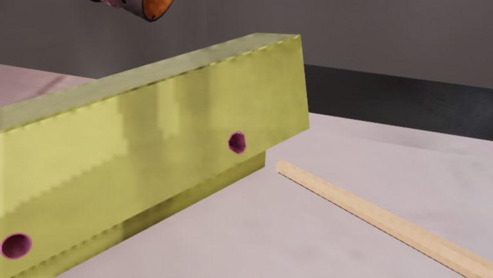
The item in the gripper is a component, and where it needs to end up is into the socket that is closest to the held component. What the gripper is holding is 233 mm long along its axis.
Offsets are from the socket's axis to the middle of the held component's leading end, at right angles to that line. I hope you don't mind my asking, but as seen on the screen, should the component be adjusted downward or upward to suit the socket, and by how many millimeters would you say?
Upward, 1.8 mm

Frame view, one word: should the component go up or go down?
up

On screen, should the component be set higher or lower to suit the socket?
higher

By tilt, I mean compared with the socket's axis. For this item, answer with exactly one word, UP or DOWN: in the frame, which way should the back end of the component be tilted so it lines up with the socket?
UP

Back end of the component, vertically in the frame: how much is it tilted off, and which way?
4°, down

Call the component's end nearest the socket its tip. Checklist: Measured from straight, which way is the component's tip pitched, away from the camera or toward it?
The tip is pitched 2° toward the camera.

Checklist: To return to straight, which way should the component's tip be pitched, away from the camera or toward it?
The tip should be pitched 2° away from the camera.

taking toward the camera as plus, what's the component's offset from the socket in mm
-4.7 mm

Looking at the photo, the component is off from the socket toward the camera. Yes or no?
No
